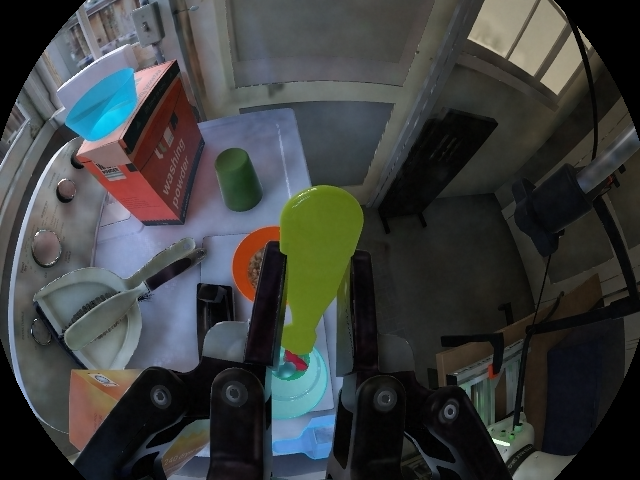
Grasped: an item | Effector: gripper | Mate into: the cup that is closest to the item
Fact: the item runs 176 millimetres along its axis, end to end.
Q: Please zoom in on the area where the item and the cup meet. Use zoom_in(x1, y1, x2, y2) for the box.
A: zoom_in(190, 220, 440, 470)
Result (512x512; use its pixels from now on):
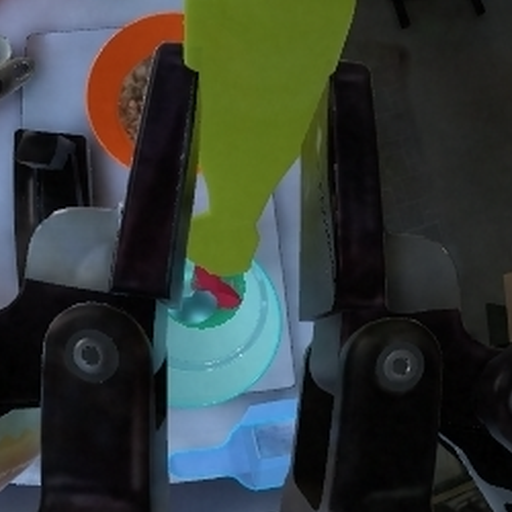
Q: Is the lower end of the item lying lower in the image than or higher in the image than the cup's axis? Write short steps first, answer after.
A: Leading end at x=224, y=275, cup at x=184, y=322
Gap along the axis ≈ 6.0 mm
Pushed straight in, it lands at x=224, y=274
Its miss has a component of 49.2 px toward the top of the picture
Scale that way ≈ 2.14 px/mm
Offset = 49.2 / 2.14 = 23.0 mm
Answer: Higher
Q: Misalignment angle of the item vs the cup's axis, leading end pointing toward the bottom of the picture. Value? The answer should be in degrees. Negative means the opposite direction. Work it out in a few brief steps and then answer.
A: Leading end at x=224, y=275
50 mm back along its center line: x=231, y=246
If it were straight, that would be at x=224, y=290
The difference has a component of 43.0 px toward the top of the picture
At about 2.9 px/mm, that's 43.0 / 2.9 = 14.8 mm
Its rear end leans asin(14.8 / 50) = 17° that way, so its leading end points toward the bottom of the picture
Answer: 17
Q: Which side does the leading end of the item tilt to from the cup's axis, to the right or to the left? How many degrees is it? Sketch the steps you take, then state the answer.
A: Leading end at x=224, y=275
50 mm back along its center line: x=231, y=246
If it were straight, that would be at x=224, y=290
The difference has a component of 7.2 px to the right
At about 3.03 px/mm, that's 7.2 / 3.03 = 2.4 mm
Its rear end leans asin(2.4 / 50) = 3° that way, so its leading end points to the left
Answer: Left, 3°
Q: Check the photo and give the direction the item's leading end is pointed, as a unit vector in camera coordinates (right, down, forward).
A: [-0.13, 0.64, 0.76]
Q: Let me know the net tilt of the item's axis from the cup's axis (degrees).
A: 17°
